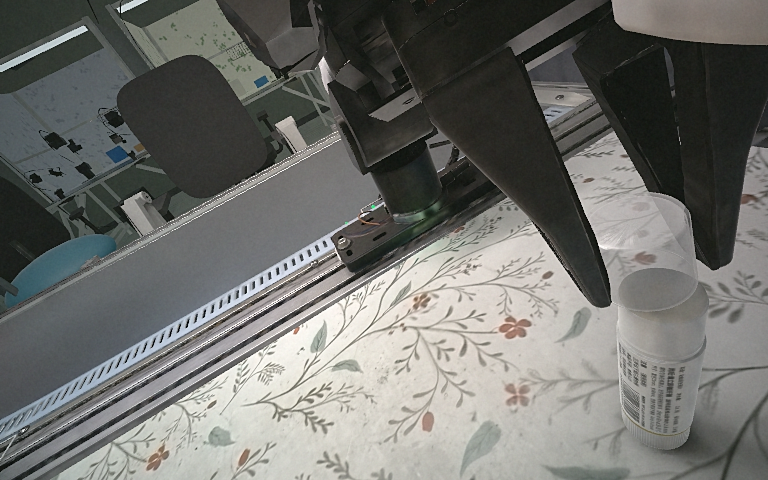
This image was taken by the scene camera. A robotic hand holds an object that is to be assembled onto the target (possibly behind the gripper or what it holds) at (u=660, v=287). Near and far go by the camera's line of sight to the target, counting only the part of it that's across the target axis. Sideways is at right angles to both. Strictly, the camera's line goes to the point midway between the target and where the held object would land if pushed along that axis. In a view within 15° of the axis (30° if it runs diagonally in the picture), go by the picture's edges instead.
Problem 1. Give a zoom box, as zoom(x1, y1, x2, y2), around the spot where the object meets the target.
zoom(560, 160, 750, 350)
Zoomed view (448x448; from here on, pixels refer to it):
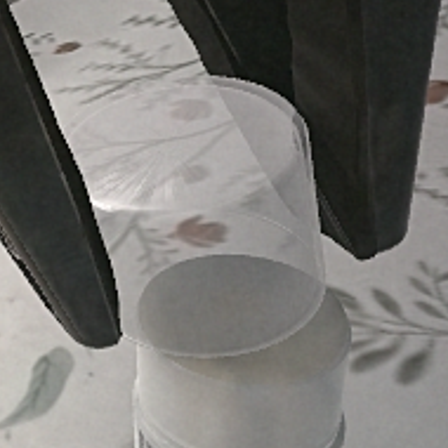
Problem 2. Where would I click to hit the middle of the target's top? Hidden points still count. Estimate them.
(238,300)
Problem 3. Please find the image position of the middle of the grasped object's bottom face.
(195,277)
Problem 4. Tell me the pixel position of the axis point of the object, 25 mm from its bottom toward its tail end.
(166,143)
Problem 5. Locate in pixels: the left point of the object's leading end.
(84,275)
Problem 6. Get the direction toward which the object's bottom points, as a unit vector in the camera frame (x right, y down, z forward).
[0.52, 0.69, 0.50]
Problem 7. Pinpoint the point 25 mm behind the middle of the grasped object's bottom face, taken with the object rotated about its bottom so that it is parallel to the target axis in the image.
(197,131)
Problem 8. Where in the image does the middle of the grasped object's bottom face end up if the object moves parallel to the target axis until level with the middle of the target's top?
(194,310)
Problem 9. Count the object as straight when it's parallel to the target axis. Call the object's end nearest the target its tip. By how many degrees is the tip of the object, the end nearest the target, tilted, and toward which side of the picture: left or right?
7° to the right
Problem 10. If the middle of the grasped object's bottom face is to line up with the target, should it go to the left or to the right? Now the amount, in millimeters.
Right, 4.6 mm
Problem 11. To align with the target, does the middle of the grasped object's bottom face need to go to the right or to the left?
Right
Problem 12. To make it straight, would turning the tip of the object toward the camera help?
Yes
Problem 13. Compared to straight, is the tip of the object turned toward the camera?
No
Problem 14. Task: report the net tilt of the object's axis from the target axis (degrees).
8°
